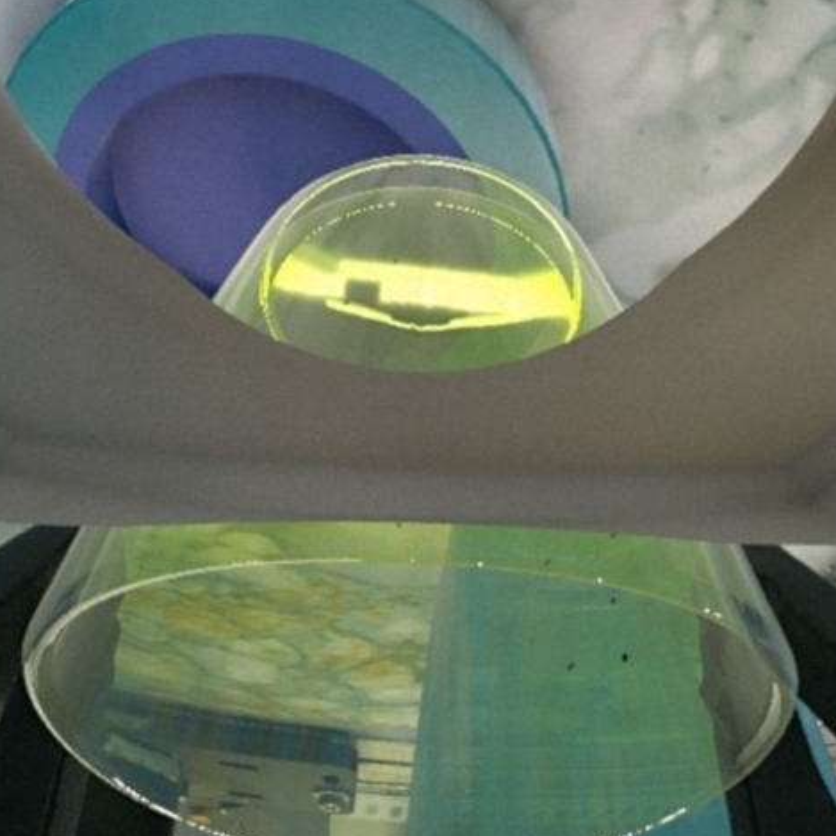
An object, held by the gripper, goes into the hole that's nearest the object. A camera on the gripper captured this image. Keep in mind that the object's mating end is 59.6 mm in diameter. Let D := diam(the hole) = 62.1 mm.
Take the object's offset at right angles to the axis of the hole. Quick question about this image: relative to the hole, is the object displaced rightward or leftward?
It's displaced rightward.

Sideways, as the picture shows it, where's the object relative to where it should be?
Too far right

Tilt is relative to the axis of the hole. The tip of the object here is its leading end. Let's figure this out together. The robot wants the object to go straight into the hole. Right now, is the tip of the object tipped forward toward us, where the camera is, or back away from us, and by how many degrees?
Back away from us, 4 degrees.

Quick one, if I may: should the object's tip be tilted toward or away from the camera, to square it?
Toward

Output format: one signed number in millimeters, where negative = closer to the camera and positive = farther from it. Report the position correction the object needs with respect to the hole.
-1.9

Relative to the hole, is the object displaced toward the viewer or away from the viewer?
Away from the viewer

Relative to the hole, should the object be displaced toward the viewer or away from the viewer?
Toward the viewer
